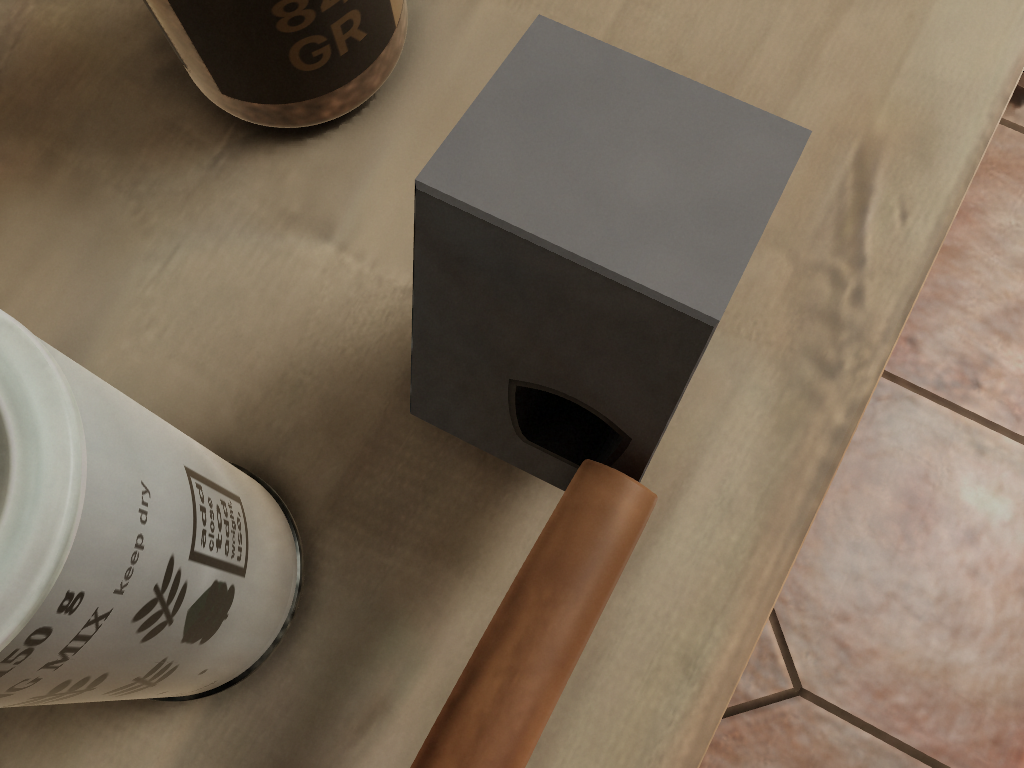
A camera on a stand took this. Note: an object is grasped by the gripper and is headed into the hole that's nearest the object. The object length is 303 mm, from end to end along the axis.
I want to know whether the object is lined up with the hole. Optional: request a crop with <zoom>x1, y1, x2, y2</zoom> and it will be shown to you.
<zoom>360, 288, 840, 768</zoom>
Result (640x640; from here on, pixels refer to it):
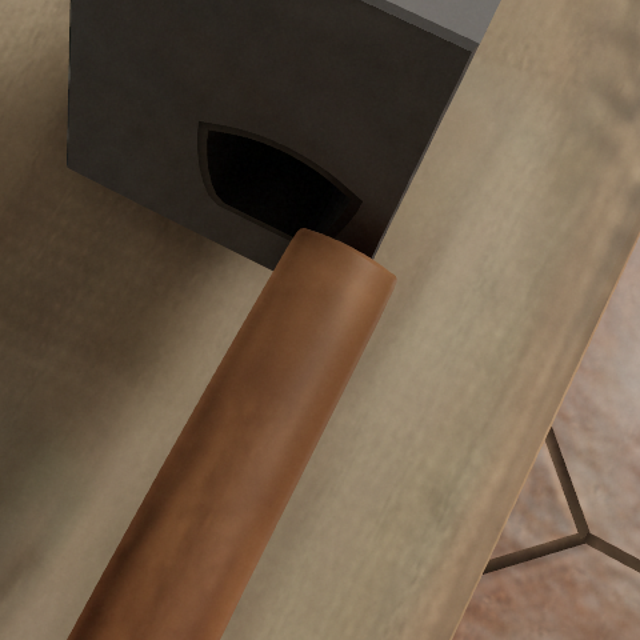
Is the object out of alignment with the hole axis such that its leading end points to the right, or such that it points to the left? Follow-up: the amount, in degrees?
1.0° right
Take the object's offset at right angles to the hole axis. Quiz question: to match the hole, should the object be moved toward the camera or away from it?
Toward it
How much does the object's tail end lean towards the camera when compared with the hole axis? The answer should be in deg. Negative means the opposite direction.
-11.3
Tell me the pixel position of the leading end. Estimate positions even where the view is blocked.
[346, 259]
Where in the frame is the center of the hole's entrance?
[271, 188]
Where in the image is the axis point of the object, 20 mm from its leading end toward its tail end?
[264, 413]
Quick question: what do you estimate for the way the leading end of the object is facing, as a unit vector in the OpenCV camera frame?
[0.48, -0.82, 0.30]
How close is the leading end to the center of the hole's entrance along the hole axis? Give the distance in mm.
3 mm
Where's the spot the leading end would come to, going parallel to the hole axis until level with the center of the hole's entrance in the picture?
[356, 240]
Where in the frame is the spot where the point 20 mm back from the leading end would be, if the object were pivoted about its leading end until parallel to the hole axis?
[272, 407]
